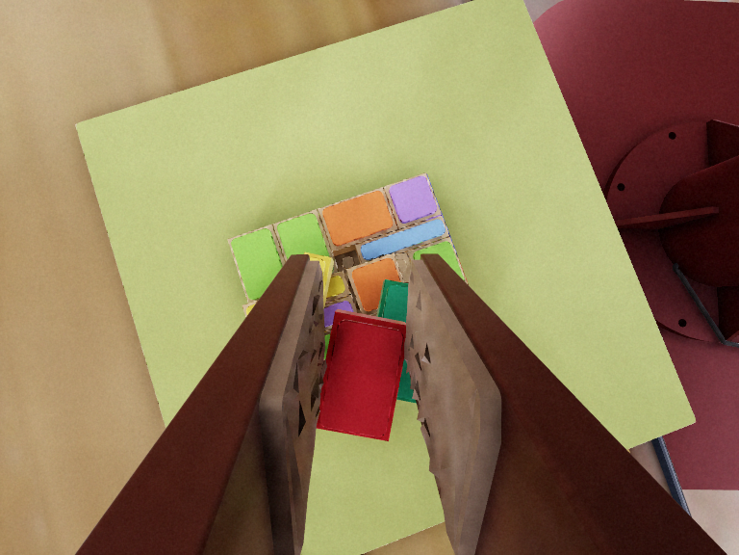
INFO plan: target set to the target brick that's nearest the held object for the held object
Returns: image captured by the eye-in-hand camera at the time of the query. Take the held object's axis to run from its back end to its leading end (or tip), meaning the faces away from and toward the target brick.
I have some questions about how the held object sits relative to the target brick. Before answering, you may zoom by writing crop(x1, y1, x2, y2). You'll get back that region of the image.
crop(190, 230, 450, 490)
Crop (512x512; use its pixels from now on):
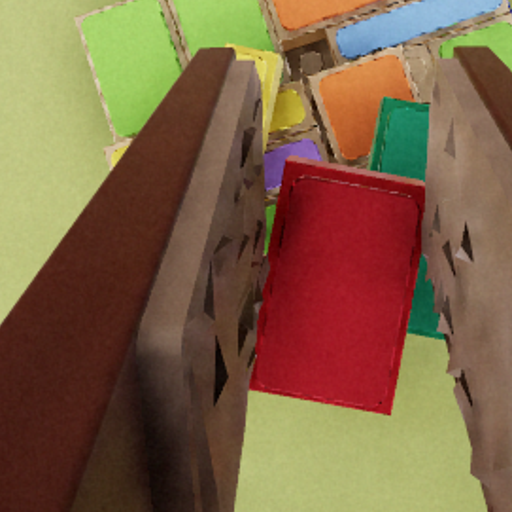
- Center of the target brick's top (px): (419,218)
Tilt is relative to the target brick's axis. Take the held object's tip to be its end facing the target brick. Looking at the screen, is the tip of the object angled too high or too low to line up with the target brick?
Too high
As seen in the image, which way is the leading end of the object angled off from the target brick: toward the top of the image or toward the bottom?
top
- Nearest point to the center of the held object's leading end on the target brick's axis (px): (433,229)
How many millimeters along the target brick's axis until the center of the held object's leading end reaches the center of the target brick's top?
Hard to tell from nearly end-on: roughly 8 to 19 mm. A side view would settle it.
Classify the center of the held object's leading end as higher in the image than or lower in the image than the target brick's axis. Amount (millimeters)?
4.4 mm lower
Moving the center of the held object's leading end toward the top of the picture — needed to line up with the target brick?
Yes
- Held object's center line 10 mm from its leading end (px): (338,288)
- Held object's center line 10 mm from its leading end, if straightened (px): (337,283)
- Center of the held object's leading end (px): (336,267)
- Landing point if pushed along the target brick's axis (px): (336,251)
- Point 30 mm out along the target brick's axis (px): (458,248)
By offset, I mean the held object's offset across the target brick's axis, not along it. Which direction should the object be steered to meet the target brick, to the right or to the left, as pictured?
It should be steered to the right.
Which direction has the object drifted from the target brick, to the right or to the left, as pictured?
It has drifted to the left.
